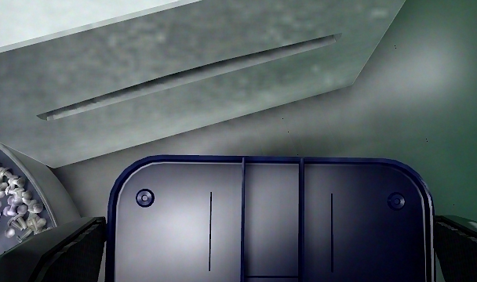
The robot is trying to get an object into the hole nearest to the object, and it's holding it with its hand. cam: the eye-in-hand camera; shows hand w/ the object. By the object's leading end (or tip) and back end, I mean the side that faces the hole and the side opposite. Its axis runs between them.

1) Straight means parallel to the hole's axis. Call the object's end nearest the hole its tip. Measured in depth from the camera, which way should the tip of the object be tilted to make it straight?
Away from the camera

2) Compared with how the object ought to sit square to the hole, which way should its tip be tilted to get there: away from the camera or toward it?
Away from the camera

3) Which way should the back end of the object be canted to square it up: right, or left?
It should be canted right.

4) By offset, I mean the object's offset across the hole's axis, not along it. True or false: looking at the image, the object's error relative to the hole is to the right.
True
